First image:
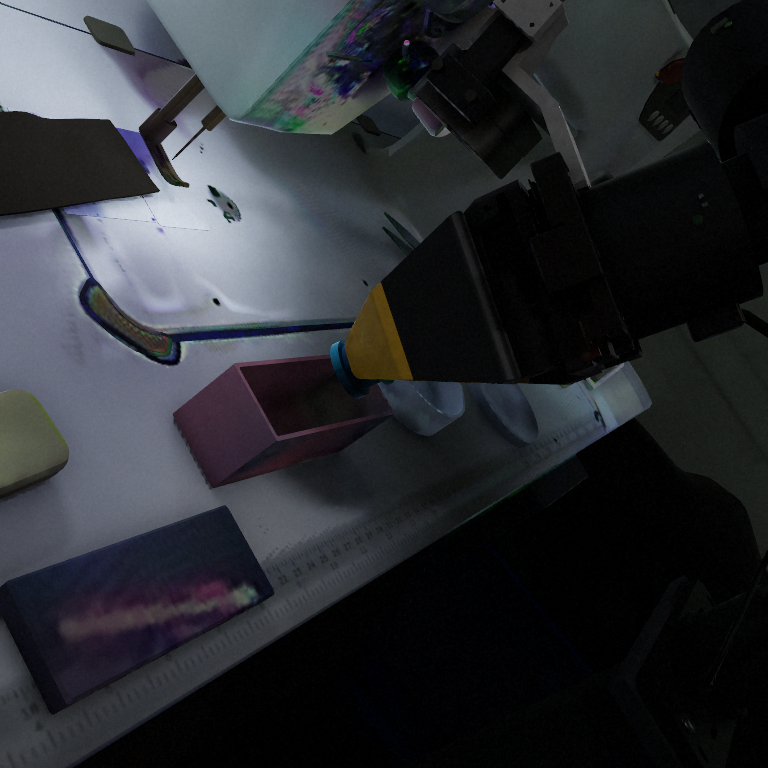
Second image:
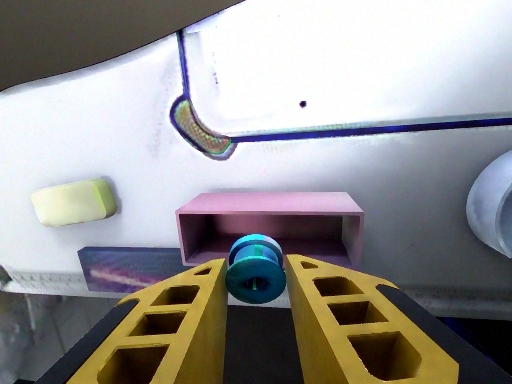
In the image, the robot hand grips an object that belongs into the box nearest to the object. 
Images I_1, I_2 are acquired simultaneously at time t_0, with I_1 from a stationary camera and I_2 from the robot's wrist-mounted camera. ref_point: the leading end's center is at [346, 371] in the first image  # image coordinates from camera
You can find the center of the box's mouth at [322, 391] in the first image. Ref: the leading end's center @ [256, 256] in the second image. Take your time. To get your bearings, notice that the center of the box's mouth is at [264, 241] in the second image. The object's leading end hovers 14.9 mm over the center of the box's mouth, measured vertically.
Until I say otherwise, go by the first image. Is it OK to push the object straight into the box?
Not yet. Tilt the object's back end 11° toward the top of the picture and 5° to the near side, pivoting on its leading end. Then guide it straight in.
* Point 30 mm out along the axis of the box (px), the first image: [377, 350]
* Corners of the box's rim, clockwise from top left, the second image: [178, 213], [360, 215], [356, 271], [185, 263]
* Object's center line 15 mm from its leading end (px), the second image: [255, 282]
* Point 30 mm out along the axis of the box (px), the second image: [255, 278]
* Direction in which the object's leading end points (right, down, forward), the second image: [0.01, -0.40, 0.91]
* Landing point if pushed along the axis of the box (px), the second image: [260, 240]
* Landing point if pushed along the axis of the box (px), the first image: [319, 391]
